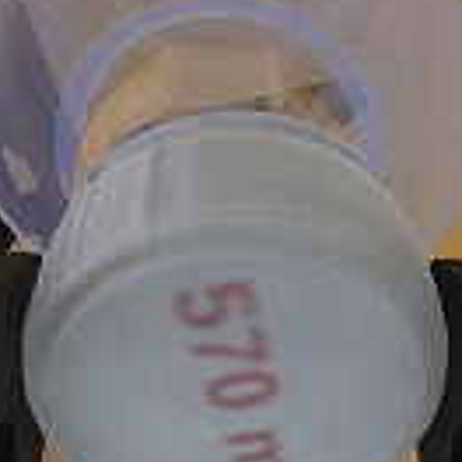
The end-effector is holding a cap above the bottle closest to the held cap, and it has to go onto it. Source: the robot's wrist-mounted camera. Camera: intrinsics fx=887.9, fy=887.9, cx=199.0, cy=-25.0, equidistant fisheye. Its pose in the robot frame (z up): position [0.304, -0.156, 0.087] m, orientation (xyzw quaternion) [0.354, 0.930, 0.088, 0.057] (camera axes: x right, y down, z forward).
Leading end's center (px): [233, 262]
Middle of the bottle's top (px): [212, 225]
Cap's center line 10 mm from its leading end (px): [234, 331]
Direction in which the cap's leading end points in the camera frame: [0.02, -0.29, 0.96]
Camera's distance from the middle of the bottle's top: 8.3 cm
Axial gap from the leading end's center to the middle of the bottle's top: 2 mm
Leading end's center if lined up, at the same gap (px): [211, 235]
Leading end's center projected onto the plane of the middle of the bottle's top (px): [233, 252]
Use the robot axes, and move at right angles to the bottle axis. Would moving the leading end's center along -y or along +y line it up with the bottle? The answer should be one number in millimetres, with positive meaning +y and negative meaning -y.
-3
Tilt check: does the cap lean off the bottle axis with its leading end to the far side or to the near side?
Near side
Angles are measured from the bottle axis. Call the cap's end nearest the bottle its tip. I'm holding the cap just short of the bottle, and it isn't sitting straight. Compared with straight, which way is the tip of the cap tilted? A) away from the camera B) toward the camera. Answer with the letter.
B
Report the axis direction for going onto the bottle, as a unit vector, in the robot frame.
[0.00, 0.00, -1.00]
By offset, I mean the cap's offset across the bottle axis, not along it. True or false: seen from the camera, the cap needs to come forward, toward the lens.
True
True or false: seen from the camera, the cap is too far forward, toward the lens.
False
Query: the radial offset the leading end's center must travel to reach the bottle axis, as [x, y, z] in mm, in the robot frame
[-0.4, -3.5, 0.0]
